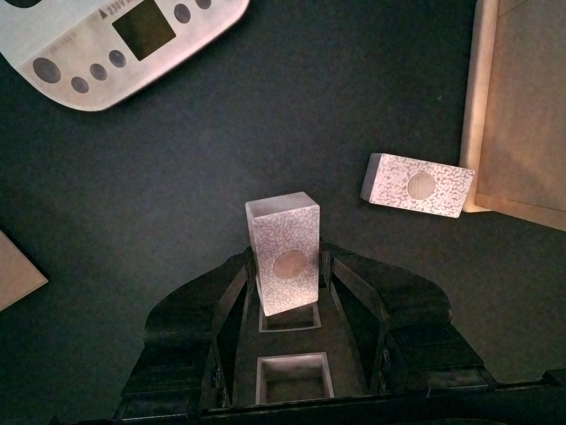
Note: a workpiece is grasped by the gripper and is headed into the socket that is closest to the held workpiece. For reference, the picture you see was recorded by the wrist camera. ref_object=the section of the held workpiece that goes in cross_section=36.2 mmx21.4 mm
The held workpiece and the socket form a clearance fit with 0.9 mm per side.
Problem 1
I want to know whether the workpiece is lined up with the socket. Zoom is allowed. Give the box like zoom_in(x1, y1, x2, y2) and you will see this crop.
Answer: zoom_in(210, 170, 380, 340)
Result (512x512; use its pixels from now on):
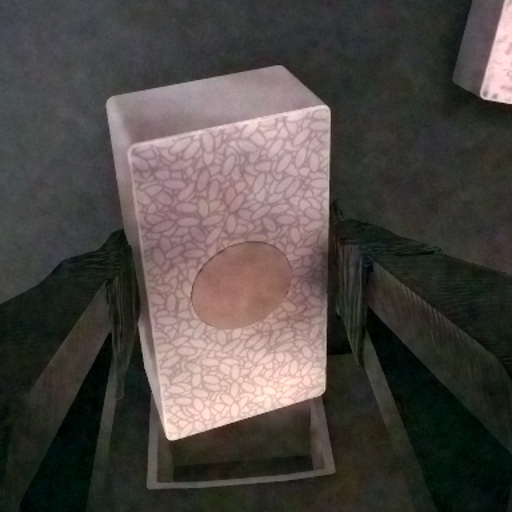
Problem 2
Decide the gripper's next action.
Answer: Tilt the workpiece's rear end 7° towards the camera, pivoting on its leading end. Twist it 16° clockwise, as seen from its rear end. Shift the workpiece 0.9 mm towards the camera. Then push it straight in.
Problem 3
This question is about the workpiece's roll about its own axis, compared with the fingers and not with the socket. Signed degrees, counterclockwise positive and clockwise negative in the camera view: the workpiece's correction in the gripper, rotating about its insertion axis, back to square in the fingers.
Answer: -15°
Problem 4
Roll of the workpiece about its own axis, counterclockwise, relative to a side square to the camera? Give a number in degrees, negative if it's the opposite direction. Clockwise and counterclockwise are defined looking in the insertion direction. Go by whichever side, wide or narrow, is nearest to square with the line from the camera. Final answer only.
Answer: 16
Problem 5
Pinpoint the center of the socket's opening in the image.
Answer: [237, 431]
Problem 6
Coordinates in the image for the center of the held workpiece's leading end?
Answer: [233, 383]
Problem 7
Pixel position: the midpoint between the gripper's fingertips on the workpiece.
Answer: [228, 235]
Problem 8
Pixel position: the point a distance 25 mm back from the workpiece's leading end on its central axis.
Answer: [226, 296]
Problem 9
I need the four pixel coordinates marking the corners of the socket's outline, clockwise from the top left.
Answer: [159, 395], [310, 382], [325, 471], [156, 485]
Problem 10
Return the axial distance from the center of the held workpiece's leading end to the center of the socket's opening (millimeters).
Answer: 16.8
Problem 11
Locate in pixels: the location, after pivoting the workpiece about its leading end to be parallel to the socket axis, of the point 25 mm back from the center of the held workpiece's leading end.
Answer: [225, 307]
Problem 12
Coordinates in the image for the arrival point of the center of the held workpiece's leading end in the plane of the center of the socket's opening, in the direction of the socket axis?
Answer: [238, 427]
